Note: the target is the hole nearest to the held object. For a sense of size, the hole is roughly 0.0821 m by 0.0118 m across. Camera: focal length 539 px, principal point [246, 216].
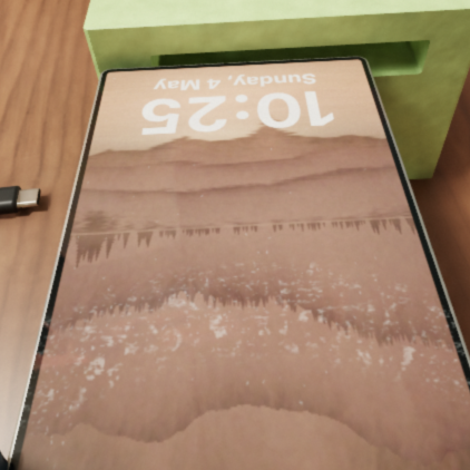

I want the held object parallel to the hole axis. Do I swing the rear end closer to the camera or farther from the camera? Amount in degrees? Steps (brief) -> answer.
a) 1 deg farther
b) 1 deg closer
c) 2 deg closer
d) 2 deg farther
If it were straight, the held object would be seen about 36° from end-on
It's seen about 34° from end-on
Its rear end leans 36 - 34 = 2° closer to the camera, so its leading end points farther from the camera
Answer: d
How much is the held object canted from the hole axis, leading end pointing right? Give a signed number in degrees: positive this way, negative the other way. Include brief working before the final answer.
Leading end at [236, 72]
50 mm back along its center line: [239, 192]
If it were straight, that would be at [243, 197]
The difference has a component of 2.8 px left
At about 4.15 px/mm, that's 2.8 / 4.15 = 0.7 mm
Its rear end leans asin(0.7 / 50) = 1° that way, so its leading end points right
Answer: 1
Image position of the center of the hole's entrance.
[289, 64]
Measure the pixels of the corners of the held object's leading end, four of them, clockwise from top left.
[107, 66], [365, 55], [361, 78], [113, 89]
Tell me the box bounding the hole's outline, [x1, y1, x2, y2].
[149, 39, 430, 88]
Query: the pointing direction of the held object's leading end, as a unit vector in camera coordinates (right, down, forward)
[-0.03, -0.75, 0.66]
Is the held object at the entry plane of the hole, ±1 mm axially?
Yes
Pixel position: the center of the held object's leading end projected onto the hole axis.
[289, 66]
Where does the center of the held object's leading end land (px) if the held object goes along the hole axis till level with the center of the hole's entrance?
[236, 71]
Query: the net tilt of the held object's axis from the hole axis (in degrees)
2 deg
